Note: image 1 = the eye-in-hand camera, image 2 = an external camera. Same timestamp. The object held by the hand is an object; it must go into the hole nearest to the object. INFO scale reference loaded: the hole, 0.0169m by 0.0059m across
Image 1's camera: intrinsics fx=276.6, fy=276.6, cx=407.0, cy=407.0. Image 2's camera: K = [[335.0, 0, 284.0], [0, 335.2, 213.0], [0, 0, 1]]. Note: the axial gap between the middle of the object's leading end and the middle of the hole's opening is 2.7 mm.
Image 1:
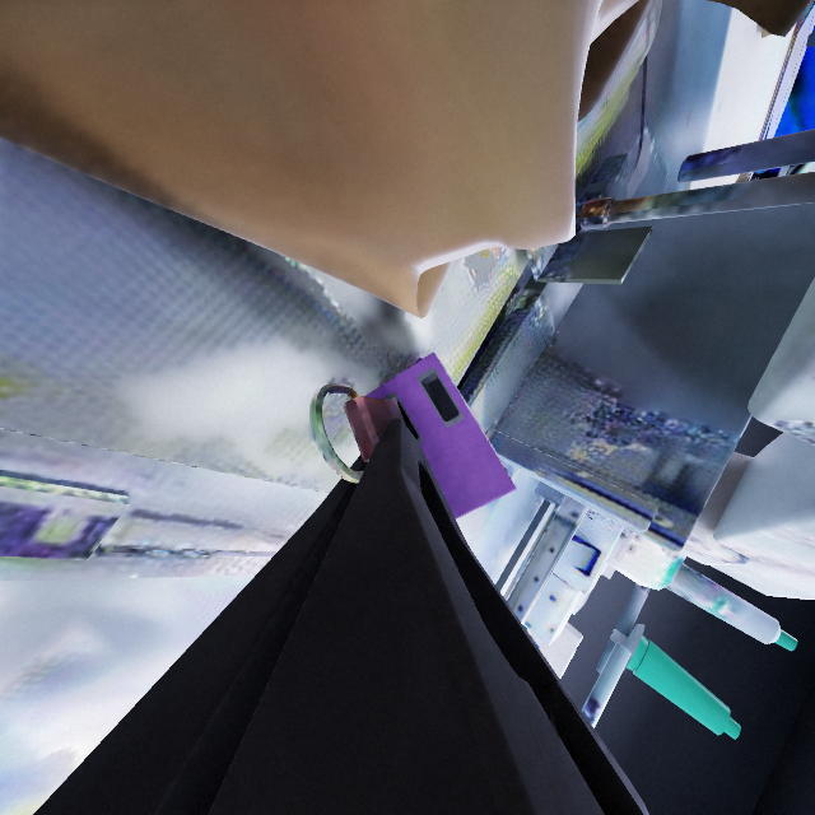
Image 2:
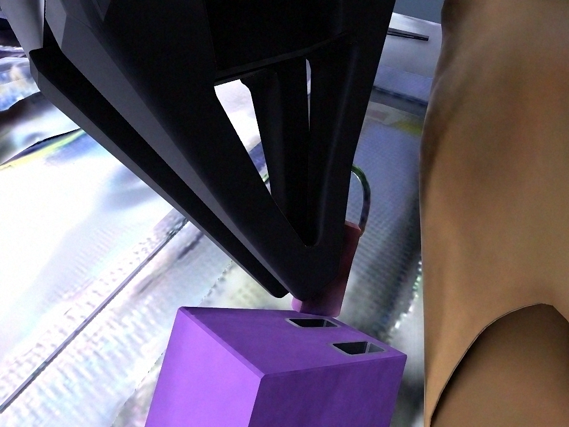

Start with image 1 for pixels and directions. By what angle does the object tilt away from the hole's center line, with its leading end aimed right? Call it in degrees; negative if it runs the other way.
3.8
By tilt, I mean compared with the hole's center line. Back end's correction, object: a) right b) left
a
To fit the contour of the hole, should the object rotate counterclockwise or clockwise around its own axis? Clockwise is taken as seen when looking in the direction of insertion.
Counterclockwise
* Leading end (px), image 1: [398, 422]
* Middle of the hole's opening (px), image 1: [400, 421]
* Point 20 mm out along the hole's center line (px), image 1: [383, 425]
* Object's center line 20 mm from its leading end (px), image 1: [375, 426]
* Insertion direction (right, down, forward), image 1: [0.23, -0.01, 0.97]
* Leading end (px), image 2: [314, 313]
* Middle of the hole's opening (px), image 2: [314, 322]
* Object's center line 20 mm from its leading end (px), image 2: [331, 247]
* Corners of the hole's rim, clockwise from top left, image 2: [287, 318], [324, 319], [339, 326], [301, 327]
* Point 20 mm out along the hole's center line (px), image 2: [331, 256]
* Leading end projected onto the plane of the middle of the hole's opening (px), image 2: [312, 322]
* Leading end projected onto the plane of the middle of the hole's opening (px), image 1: [400, 422]
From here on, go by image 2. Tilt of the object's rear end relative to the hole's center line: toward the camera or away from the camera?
Away
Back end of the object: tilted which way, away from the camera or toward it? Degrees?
Away from the camera, 3.7°
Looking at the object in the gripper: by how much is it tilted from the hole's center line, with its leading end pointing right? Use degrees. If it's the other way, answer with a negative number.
0.9
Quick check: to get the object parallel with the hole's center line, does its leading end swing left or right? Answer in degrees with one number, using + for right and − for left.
-0.9
